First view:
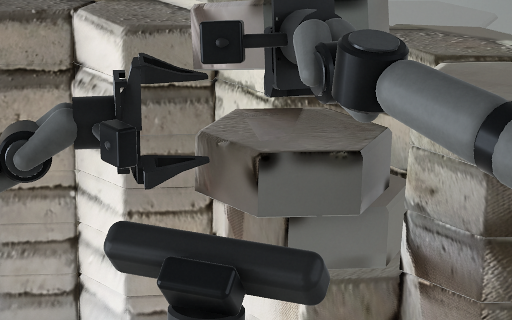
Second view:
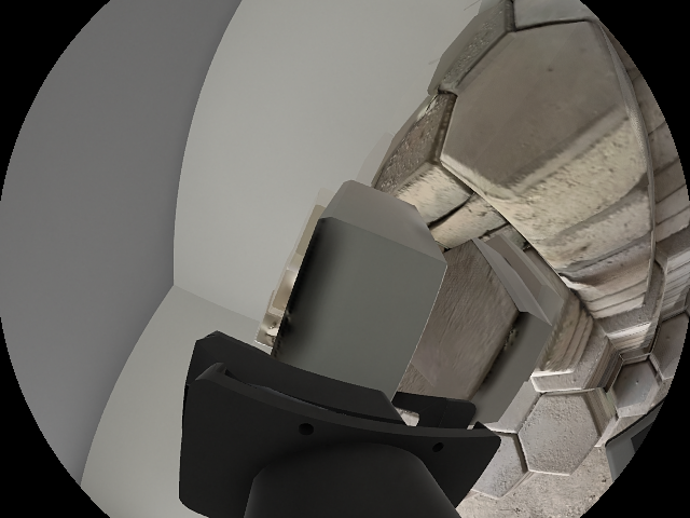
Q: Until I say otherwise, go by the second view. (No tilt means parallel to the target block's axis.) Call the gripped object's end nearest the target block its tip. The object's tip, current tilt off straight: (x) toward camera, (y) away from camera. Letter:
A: x

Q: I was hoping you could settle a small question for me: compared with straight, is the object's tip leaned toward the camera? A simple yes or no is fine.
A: Yes

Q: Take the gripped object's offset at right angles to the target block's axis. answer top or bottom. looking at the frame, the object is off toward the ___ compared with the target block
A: bottom

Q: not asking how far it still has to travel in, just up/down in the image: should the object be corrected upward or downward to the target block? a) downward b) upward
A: b

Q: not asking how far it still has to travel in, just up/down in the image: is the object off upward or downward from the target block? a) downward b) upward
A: a

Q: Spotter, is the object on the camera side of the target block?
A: Yes
